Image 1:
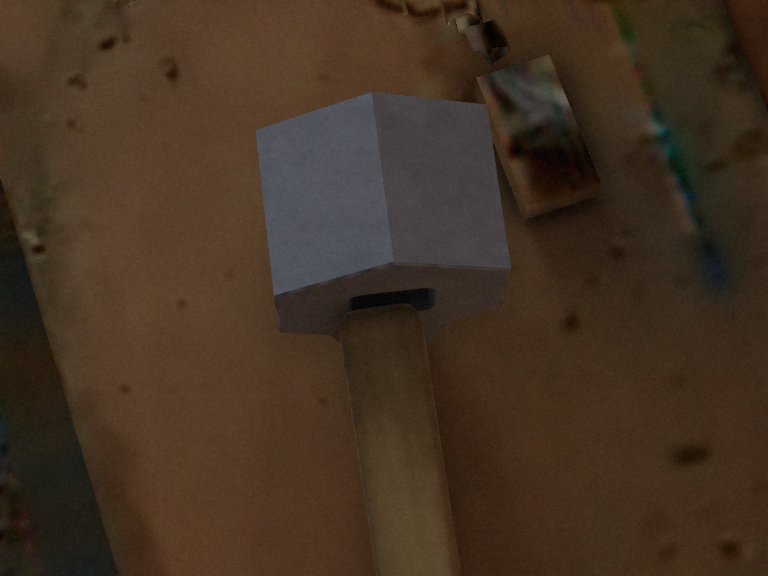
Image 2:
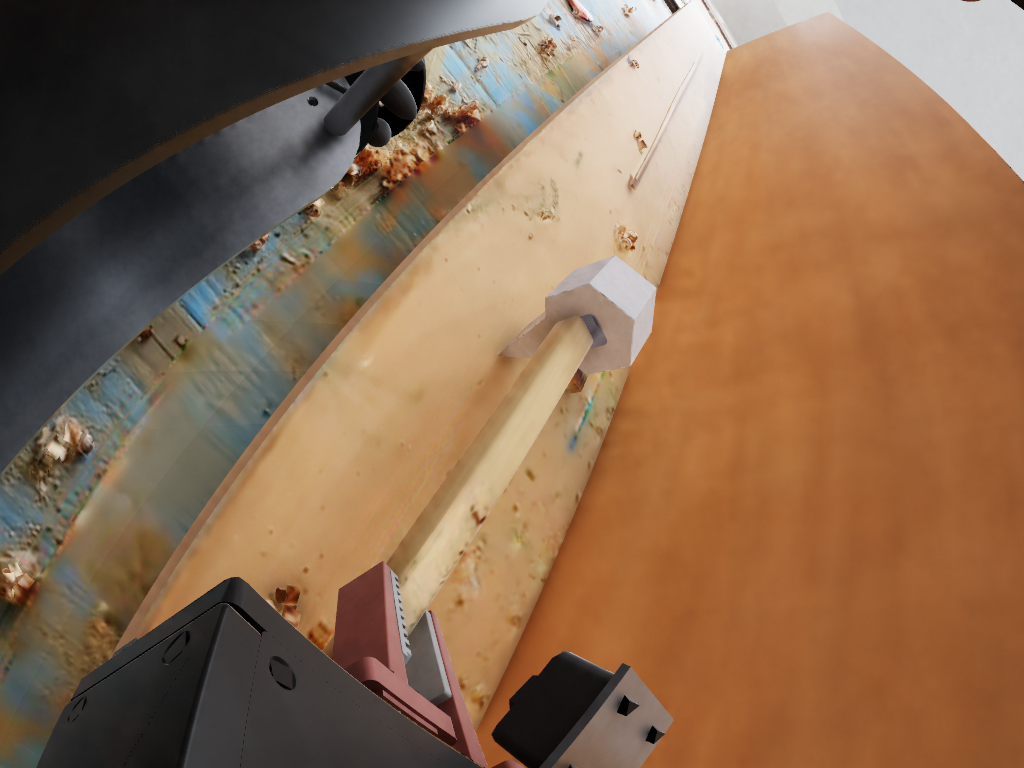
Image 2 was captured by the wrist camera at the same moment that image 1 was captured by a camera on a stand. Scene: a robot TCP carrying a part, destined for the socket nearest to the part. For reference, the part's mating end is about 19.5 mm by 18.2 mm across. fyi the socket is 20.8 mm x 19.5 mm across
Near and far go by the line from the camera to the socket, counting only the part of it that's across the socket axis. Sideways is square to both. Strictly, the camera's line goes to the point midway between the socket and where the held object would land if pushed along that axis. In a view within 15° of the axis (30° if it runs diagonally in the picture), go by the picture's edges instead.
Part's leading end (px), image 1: (378, 318)
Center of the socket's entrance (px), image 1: (392, 303)
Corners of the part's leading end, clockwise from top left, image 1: (340, 310), (416, 300), (415, 326), (342, 336)
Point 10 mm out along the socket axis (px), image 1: (397, 344)
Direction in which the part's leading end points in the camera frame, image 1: [-0.14, -0.91, 0.39]
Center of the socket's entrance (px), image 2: (587, 332)
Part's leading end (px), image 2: (575, 330)
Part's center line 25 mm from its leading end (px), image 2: (561, 353)
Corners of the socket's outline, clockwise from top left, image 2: (566, 320), (593, 312), (609, 344), (581, 350)
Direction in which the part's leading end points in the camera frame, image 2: [0.41, -0.57, 0.71]
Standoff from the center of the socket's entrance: 1.8 mm
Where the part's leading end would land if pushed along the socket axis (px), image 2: (576, 329)
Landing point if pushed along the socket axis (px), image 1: (377, 311)

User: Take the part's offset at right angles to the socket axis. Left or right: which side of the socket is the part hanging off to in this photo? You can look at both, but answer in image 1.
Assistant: left

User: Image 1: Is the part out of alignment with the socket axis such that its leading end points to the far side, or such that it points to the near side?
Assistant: Far side

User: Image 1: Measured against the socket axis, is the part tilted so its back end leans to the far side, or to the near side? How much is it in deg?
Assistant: 7° to the near side

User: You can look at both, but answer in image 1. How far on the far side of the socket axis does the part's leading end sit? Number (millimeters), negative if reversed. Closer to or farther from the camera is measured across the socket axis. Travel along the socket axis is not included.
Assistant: 5.6

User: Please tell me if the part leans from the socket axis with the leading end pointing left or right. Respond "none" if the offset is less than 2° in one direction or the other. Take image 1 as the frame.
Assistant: none

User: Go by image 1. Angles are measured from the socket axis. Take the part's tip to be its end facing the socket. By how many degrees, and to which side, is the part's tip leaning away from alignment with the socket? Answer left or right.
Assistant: 2 degrees, left

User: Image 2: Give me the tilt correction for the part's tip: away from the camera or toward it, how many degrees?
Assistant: Toward the camera, 5°

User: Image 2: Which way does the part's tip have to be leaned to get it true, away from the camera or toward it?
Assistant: Toward
